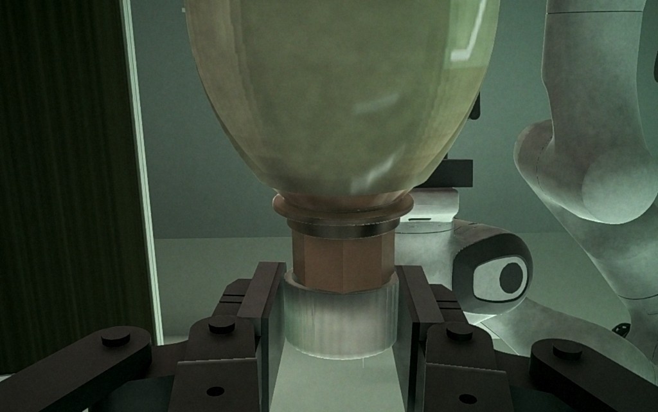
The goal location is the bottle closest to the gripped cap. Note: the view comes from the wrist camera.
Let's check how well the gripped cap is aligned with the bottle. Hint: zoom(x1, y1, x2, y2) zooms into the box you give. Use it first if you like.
zoom(250, 190, 450, 390)
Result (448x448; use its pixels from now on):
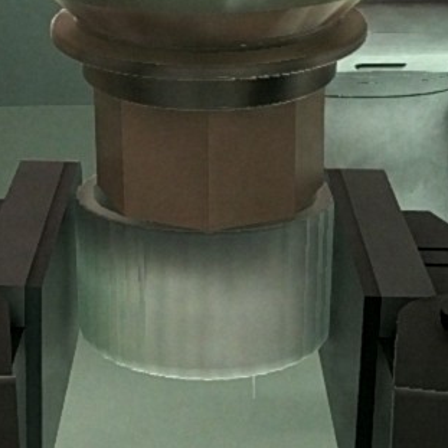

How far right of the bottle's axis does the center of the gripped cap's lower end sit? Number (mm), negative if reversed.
-1

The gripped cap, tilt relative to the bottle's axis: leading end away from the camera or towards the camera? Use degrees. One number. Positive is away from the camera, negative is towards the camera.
6

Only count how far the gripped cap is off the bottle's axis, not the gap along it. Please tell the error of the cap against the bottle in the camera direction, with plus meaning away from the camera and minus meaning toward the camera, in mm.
+7 mm

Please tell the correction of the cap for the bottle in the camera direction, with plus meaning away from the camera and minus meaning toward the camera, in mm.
-7 mm

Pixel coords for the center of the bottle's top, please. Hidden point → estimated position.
[210, 184]

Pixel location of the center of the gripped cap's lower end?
[205, 190]

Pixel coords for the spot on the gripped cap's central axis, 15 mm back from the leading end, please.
[204, 320]

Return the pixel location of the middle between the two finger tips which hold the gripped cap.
[199, 264]

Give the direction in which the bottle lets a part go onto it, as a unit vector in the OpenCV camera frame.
[-0.01, -0.96, -0.28]

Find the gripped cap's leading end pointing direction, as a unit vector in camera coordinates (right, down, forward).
[0.00, -0.99, -0.17]

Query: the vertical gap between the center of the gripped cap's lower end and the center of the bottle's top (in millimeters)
4 mm

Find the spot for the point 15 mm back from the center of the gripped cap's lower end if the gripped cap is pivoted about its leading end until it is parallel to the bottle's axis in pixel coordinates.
[205, 314]

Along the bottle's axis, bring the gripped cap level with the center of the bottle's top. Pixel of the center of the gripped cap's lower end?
[204, 160]
